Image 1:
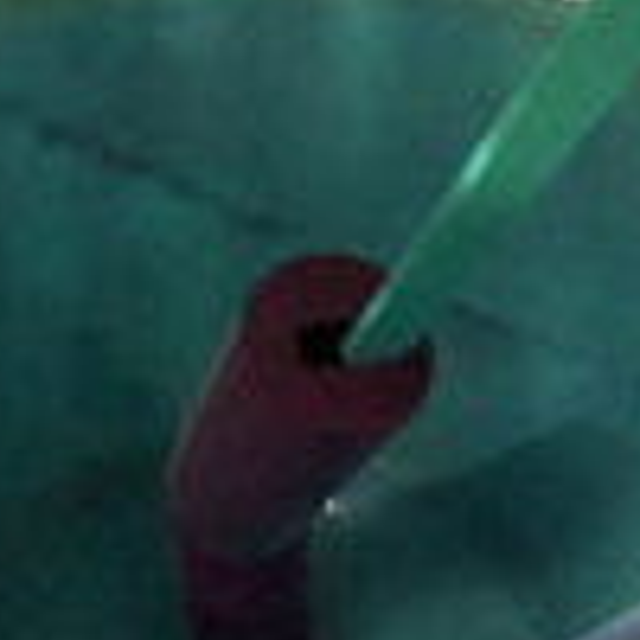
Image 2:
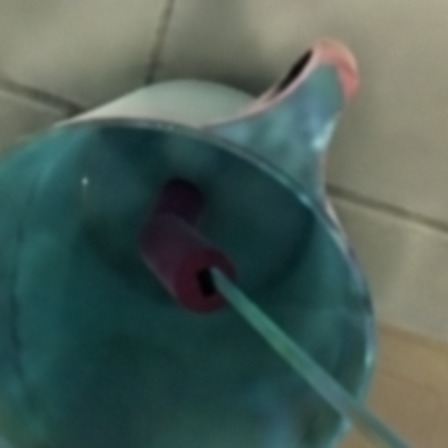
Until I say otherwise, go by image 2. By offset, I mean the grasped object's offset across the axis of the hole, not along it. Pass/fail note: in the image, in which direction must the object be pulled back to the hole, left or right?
Left
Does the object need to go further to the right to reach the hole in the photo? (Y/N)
N
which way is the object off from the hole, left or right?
right
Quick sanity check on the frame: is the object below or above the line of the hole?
Above
